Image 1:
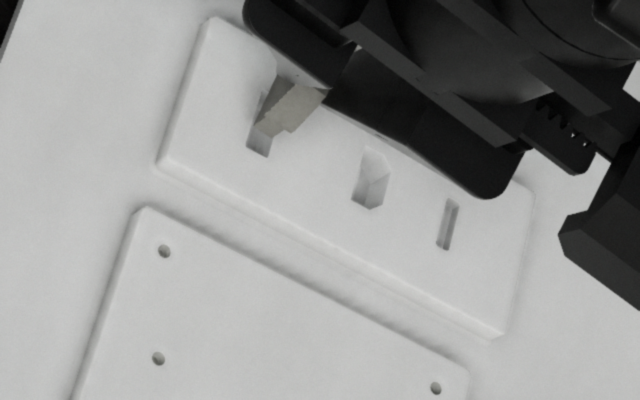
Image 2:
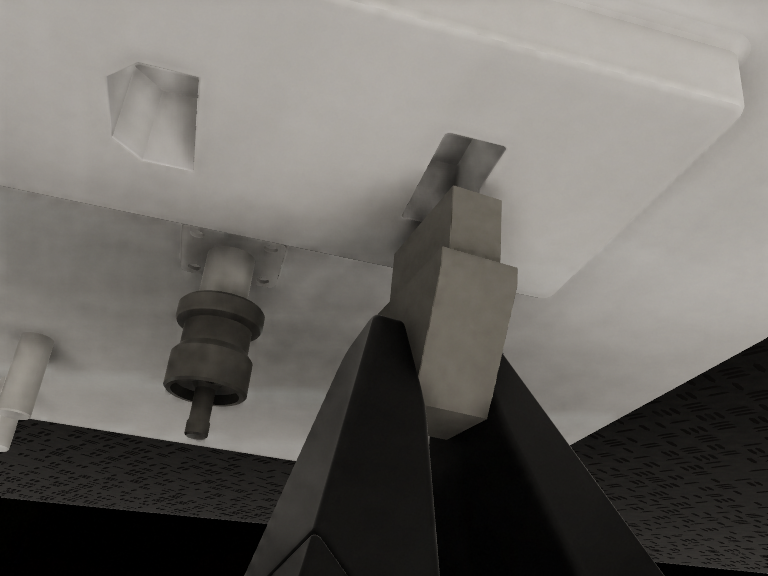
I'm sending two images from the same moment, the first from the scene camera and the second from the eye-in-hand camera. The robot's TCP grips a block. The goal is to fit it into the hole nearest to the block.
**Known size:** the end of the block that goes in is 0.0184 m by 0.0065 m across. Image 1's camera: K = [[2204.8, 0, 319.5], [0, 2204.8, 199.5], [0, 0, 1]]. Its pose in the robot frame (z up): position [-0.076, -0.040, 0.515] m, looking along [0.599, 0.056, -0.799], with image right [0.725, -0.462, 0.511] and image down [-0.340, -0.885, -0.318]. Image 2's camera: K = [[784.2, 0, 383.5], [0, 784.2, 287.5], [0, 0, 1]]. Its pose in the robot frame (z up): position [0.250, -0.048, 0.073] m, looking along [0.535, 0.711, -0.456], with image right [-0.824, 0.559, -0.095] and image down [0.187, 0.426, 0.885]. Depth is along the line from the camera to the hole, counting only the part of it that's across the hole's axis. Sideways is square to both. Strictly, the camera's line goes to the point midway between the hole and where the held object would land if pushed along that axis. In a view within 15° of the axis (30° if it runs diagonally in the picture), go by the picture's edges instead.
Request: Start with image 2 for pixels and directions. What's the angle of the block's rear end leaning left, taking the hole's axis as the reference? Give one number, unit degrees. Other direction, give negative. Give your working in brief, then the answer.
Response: Leading end at (444, 229)
20 mm back along its center line: (435, 374)
If it were straight, that would be at (434, 375)
The difference has a component of 1.1 px right
At about 8.6 px/mm, that's 1.1 / 8.6 = 0.1 mm
Its rear end leans asin(0.1 / 20) = 0° that way
Answer: 0
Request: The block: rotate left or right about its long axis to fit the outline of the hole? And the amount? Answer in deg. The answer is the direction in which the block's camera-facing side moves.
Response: Left, 7 degrees
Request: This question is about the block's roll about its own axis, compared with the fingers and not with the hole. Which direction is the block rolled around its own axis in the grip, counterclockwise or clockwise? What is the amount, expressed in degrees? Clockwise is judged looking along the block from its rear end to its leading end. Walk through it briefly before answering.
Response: Across its leading end, its midline runs from (421, 222) to (467, 235)
Square in the fingers, that would run from (421, 222) to (466, 236)
So it's rolled about 1° counterclockwise
Answer: Counterclockwise, 1 degree
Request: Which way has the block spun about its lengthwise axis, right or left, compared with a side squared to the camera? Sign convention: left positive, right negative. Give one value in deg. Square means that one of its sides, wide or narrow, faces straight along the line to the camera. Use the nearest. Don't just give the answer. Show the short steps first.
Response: Across its leading end, its midline runs from (421, 222) to (467, 235)
Square to the camera, that would run from (419, 227) to (469, 230)
So it's rolled about 24° right
Answer: -24
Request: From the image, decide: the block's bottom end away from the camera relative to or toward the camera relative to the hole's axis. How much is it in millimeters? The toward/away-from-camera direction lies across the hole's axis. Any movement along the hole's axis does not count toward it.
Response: Away, 3.4 mm
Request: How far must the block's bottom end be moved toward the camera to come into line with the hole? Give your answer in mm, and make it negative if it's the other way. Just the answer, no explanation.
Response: 3.4
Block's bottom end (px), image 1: (273, 107)
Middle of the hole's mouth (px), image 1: (265, 123)
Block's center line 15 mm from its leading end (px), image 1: (300, 88)
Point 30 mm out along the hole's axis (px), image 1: (319, 85)
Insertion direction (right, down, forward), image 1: [-0.51, 0.32, 0.80]
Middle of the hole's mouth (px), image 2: (449, 185)
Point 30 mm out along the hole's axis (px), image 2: (434, 411)
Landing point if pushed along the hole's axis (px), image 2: (446, 200)
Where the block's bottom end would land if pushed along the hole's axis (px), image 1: (266, 112)
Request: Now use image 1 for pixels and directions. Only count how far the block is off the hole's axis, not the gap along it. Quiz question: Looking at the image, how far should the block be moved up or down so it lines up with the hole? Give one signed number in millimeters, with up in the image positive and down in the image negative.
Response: -2.4 mm
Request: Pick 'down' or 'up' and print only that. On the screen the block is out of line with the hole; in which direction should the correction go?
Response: down
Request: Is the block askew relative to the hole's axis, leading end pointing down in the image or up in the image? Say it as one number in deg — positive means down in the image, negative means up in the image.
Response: 0
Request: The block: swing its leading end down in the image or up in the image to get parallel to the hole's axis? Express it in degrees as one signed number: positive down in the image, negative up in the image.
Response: 0
